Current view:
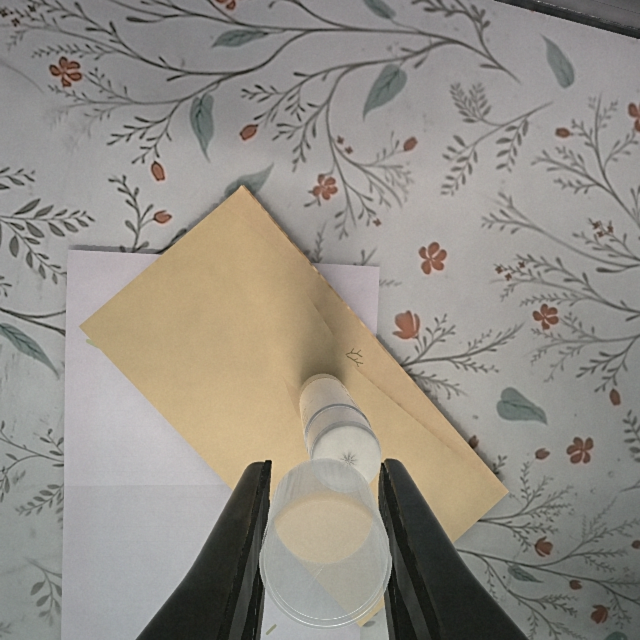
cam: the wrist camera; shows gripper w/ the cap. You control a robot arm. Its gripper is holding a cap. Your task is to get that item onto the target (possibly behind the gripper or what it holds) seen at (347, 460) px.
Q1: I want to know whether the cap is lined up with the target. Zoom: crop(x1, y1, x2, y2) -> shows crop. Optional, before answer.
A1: crop(170, 360, 450, 640)
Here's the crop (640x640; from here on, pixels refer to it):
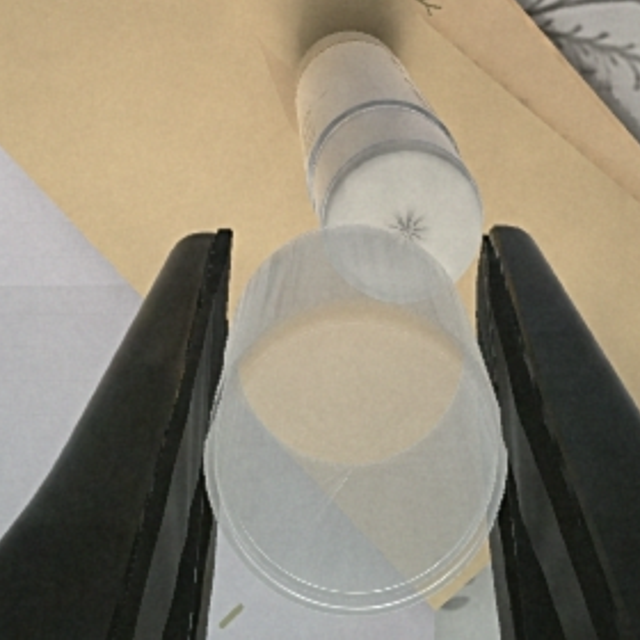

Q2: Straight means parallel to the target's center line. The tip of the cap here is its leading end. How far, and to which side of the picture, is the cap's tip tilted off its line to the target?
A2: 2° to the right

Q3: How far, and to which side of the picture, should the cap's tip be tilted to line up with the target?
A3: 2° to the left

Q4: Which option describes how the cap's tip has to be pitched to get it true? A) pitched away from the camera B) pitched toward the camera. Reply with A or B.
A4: B

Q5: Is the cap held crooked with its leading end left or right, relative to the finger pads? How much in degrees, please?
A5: 0 degrees

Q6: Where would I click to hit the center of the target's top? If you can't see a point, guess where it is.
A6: [406, 230]

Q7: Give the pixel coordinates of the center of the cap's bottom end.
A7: [350, 346]

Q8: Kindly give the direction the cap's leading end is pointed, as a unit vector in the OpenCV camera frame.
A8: [-0.01, 0.06, 1.00]

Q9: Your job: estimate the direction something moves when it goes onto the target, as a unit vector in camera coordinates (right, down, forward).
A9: [-0.08, -0.04, 1.00]

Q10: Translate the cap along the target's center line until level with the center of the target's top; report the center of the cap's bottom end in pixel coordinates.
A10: [331, 241]

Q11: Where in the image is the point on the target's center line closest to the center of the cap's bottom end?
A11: [446, 332]
